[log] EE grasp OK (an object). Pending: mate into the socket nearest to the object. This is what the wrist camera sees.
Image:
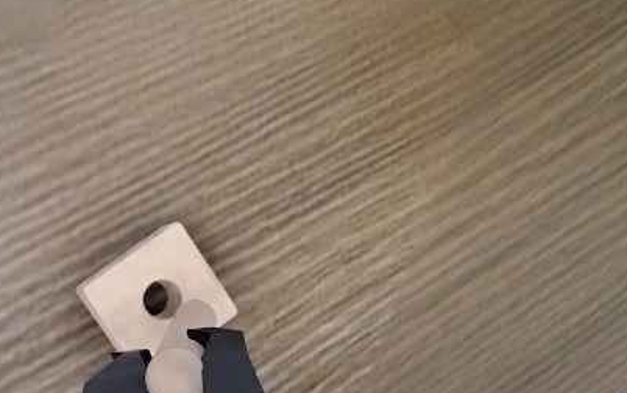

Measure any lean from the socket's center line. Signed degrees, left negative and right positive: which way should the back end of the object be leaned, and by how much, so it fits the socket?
+19°
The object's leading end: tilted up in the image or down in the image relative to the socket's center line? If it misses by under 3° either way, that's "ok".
Up
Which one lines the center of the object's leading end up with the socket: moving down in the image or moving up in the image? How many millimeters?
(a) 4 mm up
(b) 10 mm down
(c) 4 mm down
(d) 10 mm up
a
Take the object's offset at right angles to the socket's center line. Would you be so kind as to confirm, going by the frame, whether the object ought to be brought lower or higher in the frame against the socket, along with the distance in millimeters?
Higher, 4 mm
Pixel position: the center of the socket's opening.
[163, 299]
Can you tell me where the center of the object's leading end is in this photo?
[195, 320]
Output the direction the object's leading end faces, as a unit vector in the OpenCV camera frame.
[0.02, -0.03, 1.00]
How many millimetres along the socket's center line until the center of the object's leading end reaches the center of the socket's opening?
Unclear when looking along the axis: roughly 22 to 42 mm. A side view would settle it.
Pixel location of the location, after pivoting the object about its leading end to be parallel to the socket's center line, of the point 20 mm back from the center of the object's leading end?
[224, 325]
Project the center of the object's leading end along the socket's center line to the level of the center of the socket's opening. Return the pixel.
[161, 314]
